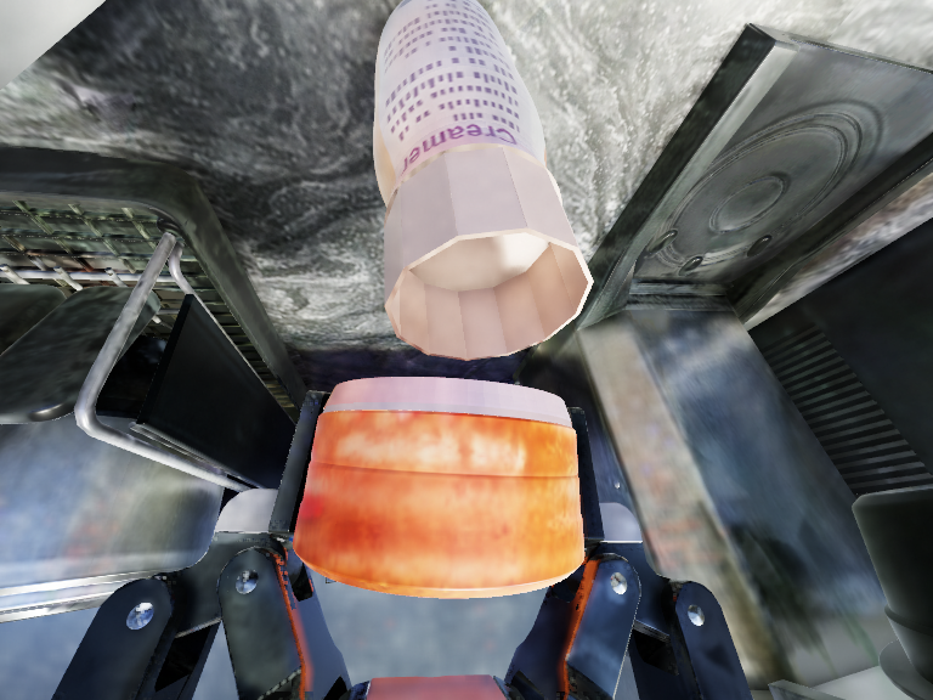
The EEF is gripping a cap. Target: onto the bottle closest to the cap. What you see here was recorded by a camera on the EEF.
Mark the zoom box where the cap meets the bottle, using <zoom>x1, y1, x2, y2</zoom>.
<zoom>20, 120, 590, 690</zoom>
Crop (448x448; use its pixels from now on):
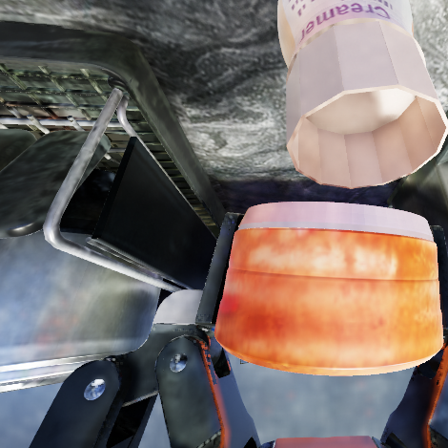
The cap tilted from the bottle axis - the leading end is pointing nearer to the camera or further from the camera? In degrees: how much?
13 degrees nearer
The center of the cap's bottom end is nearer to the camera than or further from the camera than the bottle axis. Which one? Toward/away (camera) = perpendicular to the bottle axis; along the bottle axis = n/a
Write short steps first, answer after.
Leading end at (338, 220), bottle at (368, 149)
Gap along the axis ≈ 25.8 mm
Pushed straight on, it lands at (332, 164)
Its miss has a component of 9.1 px further from the camera
Scale that way ≈ 1.37 px/mm
Offset = 9.1 / 1.37 = 6.6 mm
=> Further
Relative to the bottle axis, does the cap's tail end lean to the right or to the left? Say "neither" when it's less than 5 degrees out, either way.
Left
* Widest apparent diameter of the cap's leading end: 182 px
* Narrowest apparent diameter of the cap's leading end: 28 px
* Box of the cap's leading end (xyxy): [246, 201, 428, 230]
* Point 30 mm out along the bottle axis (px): (382, 218)
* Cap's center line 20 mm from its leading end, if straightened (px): (343, 274)
